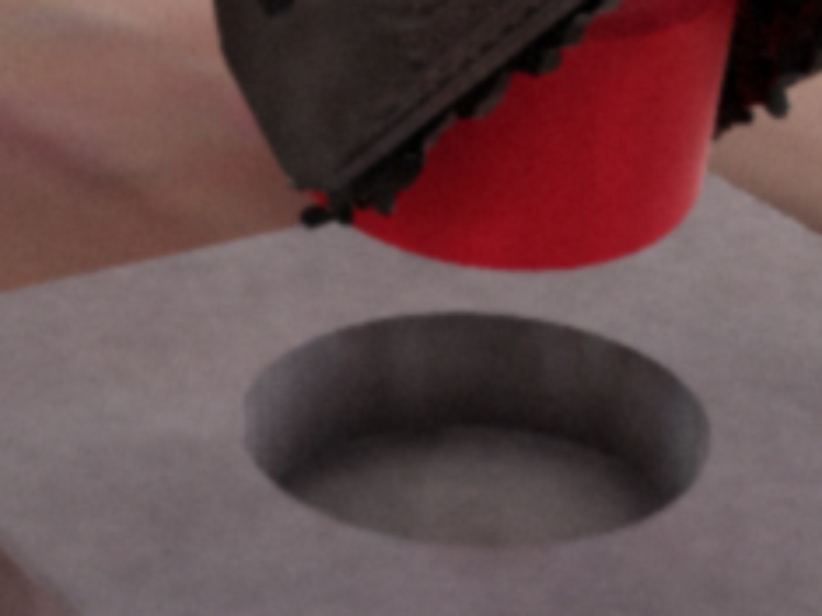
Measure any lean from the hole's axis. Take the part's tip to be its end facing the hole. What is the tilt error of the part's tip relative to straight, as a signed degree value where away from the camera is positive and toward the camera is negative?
+9°
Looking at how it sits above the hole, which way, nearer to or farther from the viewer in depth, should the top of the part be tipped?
Away from the viewer
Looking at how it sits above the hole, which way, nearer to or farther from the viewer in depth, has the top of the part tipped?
Toward the viewer
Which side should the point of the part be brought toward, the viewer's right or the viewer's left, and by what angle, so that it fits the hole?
The viewer's right, 3°
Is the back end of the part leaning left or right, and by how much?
Right, 3°
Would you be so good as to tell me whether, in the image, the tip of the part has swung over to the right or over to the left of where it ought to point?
It has swung 3° over to the left.
